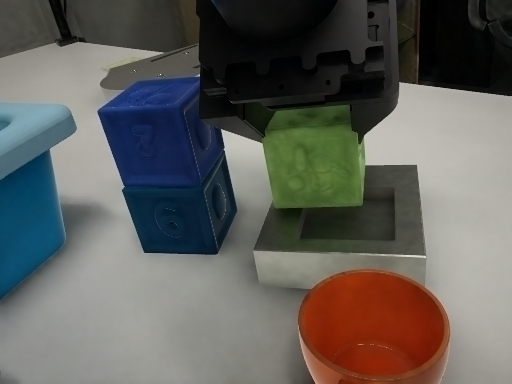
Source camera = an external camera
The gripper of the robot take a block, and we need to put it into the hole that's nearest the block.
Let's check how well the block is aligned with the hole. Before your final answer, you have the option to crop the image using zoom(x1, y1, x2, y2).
zoom(190, 60, 460, 330)
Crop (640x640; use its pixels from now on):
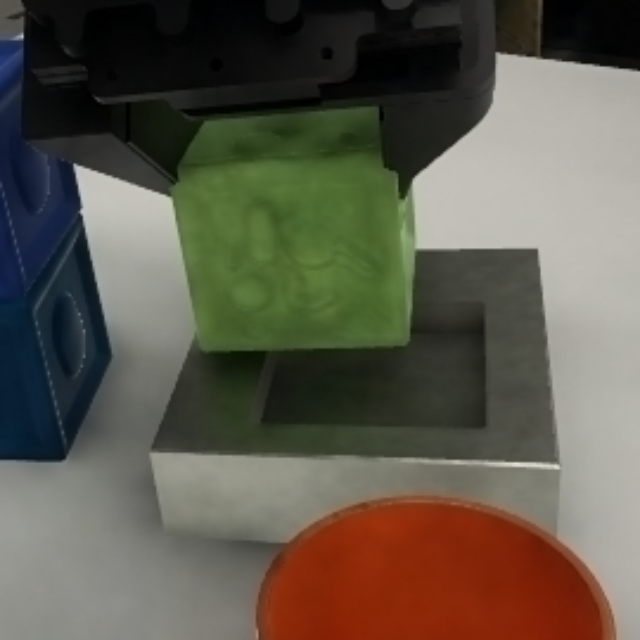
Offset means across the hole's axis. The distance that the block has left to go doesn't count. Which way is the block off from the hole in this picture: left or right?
left
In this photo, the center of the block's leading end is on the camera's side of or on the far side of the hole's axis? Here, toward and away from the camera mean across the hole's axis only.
far side
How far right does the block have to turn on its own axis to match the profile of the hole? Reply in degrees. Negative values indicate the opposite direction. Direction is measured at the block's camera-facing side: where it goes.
-1
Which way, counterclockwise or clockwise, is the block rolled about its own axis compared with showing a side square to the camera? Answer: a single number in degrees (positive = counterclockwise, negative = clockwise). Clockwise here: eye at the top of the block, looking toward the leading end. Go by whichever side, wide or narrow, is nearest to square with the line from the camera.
-10
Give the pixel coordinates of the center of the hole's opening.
[372, 358]
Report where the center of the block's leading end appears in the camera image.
[313, 296]
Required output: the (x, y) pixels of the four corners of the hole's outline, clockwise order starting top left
[281, 301], [484, 301], [487, 430], [247, 422]
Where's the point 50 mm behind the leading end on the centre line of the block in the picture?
[292, 128]
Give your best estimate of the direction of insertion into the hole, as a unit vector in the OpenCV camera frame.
[0.15, 0.85, 0.51]
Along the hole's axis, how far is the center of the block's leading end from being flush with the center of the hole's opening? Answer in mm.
4.2 mm
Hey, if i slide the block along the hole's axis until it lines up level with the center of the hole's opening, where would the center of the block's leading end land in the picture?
[314, 309]
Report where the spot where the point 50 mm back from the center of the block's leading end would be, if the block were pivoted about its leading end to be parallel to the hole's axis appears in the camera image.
[299, 127]
